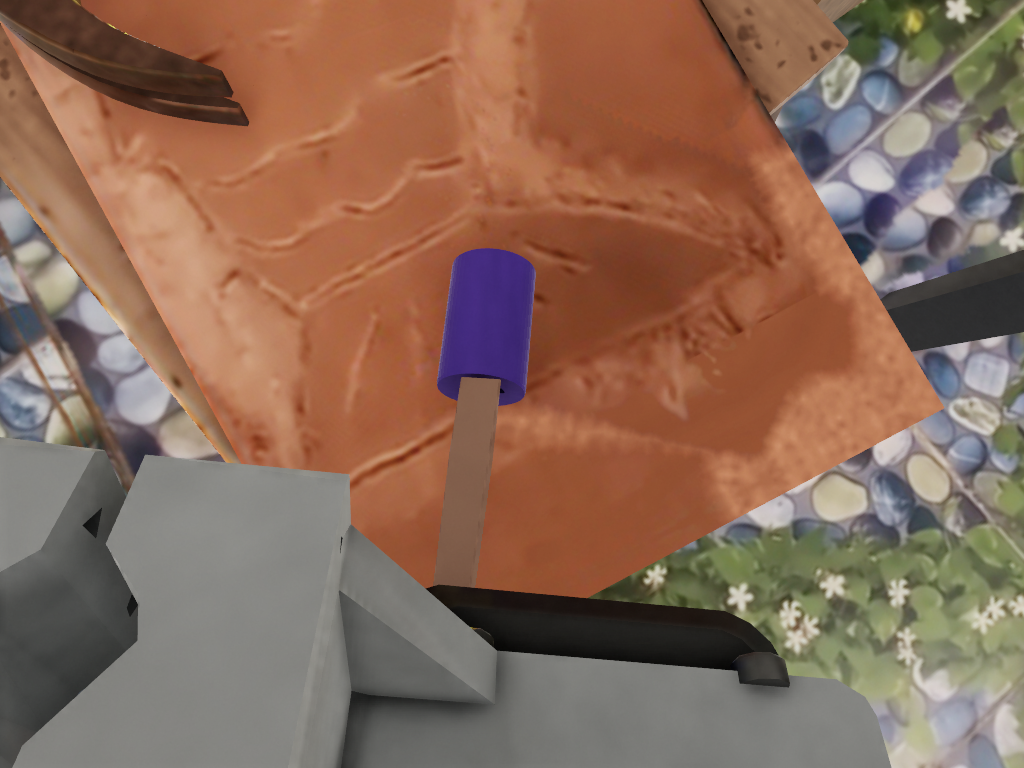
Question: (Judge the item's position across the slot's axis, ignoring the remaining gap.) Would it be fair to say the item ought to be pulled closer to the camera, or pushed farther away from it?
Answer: pushed
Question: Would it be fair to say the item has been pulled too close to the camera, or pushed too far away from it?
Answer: pulled
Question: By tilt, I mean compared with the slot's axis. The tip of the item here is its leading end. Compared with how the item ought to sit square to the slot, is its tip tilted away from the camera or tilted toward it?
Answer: Toward it
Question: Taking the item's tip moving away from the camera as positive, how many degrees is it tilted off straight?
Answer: -10°
